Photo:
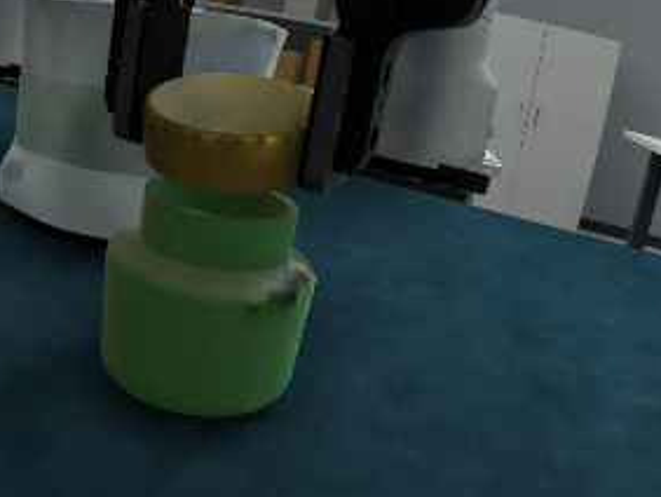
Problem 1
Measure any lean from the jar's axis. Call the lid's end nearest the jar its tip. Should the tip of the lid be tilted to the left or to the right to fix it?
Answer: The tip should be tilted to the left.

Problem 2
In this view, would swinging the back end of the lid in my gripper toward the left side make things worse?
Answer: Yes

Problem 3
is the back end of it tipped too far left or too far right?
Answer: left

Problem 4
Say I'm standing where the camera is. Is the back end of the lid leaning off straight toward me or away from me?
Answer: Toward
